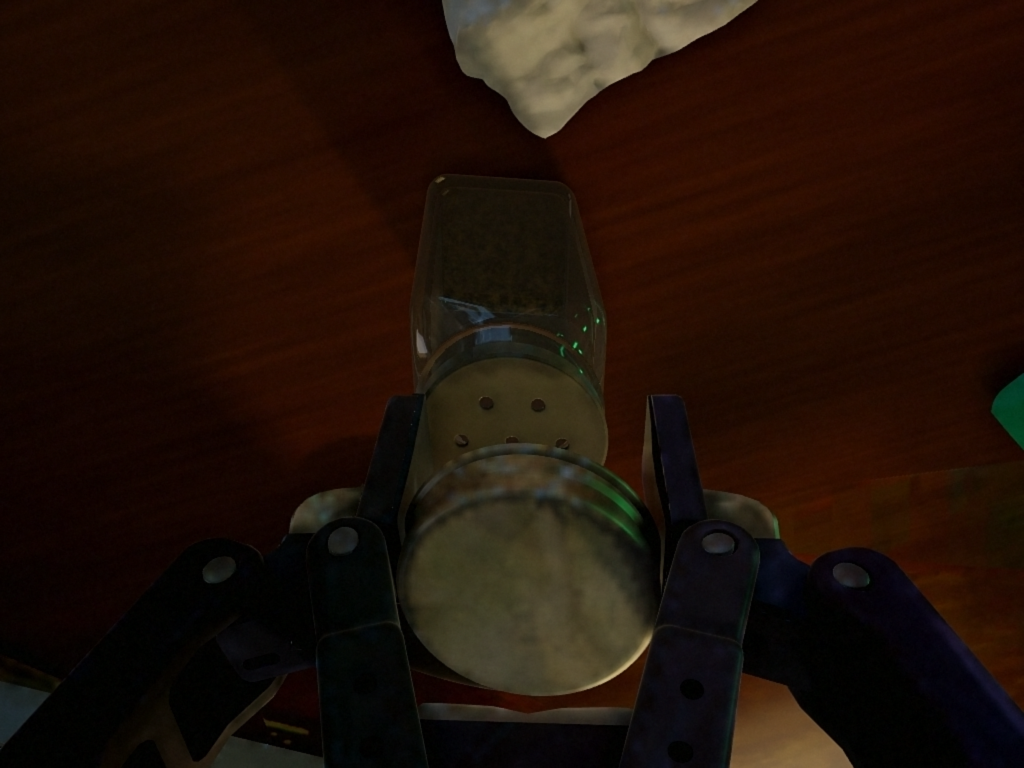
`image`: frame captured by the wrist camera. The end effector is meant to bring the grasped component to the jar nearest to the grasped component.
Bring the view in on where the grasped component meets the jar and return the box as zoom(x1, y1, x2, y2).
zoom(300, 240, 790, 730)
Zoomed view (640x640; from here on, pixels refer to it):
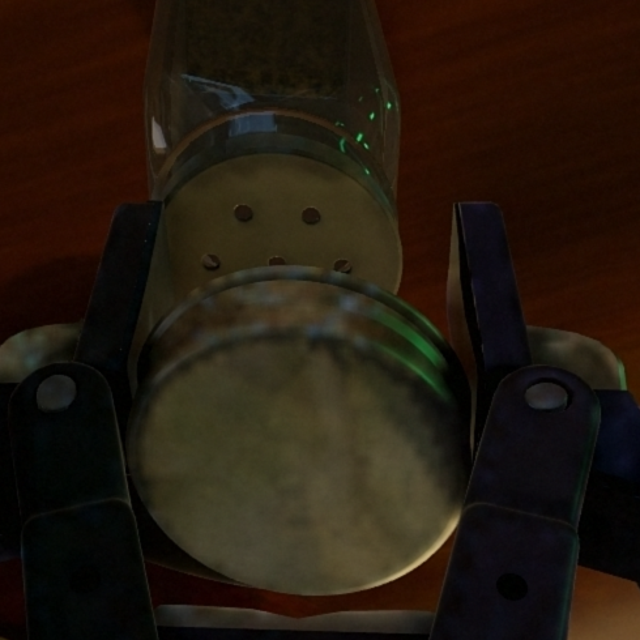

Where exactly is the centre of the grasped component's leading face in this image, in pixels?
(304, 409)

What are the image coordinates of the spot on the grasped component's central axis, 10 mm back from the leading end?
(302, 460)

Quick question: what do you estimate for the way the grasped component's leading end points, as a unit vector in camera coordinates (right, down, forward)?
[0.04, -0.49, 0.87]

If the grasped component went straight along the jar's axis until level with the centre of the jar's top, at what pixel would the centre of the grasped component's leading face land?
(288, 268)

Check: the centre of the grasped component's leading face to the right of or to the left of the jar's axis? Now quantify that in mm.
Right, 2.0 mm

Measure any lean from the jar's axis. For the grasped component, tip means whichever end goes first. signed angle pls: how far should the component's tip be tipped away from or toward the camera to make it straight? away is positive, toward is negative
-2°

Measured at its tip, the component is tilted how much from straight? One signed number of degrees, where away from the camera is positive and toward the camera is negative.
+2°

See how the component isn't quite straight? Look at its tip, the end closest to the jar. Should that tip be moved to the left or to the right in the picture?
Left

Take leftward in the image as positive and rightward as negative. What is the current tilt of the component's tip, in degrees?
-5°

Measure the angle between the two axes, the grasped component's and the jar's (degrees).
5°
